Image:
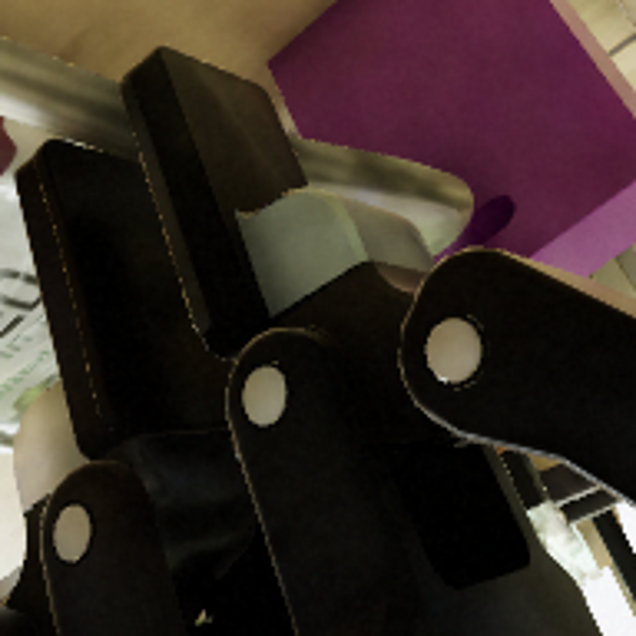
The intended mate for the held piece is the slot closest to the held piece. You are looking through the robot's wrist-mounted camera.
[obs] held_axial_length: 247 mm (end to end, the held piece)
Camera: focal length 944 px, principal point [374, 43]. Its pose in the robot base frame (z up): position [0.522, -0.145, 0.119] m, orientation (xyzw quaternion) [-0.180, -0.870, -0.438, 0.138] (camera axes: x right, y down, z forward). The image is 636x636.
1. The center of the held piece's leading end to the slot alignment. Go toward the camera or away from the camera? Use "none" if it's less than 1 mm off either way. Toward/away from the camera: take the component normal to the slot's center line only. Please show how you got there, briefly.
Leading end at [445, 239], slot at [457, 242]
Gap along the axis ≈ 1.4 mm
Pushed straight in, it lands at [448, 240]
Its miss has a component of 9.7 px away from the camera
Scale that way ≈ 4.61 px/mm
Offset = 9.7 / 4.61 = 2.1 mm
Answer: Toward

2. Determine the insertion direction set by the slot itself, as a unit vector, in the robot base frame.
[-0.43, 0.91, 0.00]

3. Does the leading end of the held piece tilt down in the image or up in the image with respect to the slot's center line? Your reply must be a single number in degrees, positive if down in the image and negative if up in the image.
+2

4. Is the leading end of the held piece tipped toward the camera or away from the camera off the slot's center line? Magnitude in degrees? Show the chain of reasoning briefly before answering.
Leading end at [445, 239]
50 mm back along its center line: [268, 175]
If it were straight, that would be at [275, 187]
The difference has a component of 10.9 px away from the camera
At about 5.03 px/mm, that's 10.9 / 5.03 = 2.2 mm
Its tail end leans asin(2.2 / 50) = 3° that way, so its leading end points toward the camera
Answer: Toward, 3 degrees

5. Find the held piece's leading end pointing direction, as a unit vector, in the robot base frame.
[-0.43, 0.90, 0.05]

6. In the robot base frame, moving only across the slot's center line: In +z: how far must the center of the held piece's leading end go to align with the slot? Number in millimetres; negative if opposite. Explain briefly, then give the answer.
Move down in the image ≈ -0.1 mm, along [0.68, 0.32, 0.65]
Move away from the camera ≈ -2.1 mm, along [0.59, 0.28, -0.76]
z: -0.1 × 0.65 + -2.1 × -0.76 = 1.5 mm
Answer: +1.5

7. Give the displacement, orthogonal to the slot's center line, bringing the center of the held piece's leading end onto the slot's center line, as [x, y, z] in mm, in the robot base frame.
[-1.3, -0.6, 1.5]
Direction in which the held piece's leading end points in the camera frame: [0.58, 0.34, 0.74]
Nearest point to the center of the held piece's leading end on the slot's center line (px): [454, 241]
